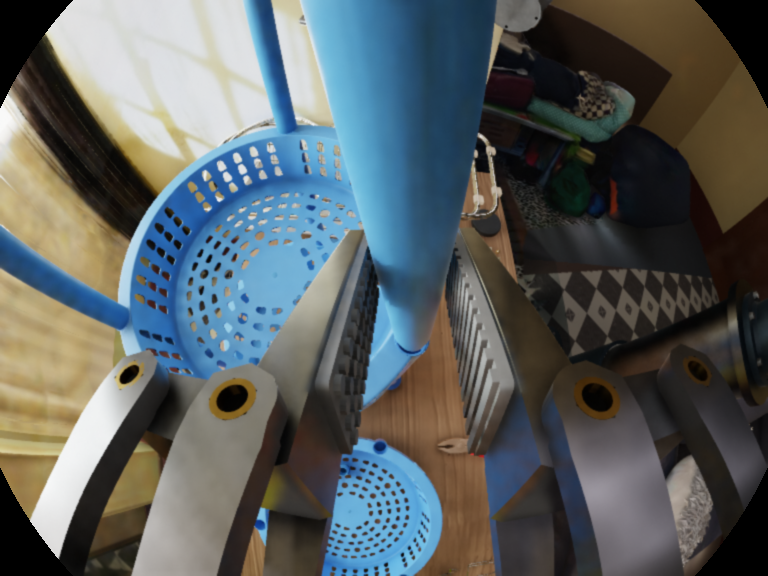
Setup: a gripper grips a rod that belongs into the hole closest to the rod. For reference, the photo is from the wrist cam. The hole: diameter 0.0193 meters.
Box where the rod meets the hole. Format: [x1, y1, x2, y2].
[370, 300, 470, 400]
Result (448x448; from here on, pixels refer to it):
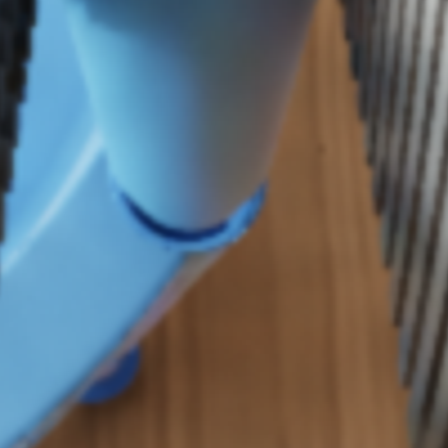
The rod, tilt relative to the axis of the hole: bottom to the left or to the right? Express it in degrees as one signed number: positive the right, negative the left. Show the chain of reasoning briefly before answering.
Bottom at [190, 170]
50 mm back along its center line: [190, 67]
If it were straight, that would be at [247, 65]
The difference has a component of 56.8 px to the left
At about 9.69 px/mm, that's 56.8 / 9.69 = 5.9 mm
Its upper end leans asin(5.9 / 50) = 7° that way, so its bottom points to the right
Answer: 7
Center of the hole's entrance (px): [188, 173]
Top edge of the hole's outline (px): [186, 107]
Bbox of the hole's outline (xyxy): [119, 107, 256, 241]
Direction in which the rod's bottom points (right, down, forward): [0.09, 0.38, 0.92]
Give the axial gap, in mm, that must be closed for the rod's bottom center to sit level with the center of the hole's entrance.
Unclear from nearly end-on: about 0 to 18 mm. A look from the side would help.
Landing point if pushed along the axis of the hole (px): [187, 176]
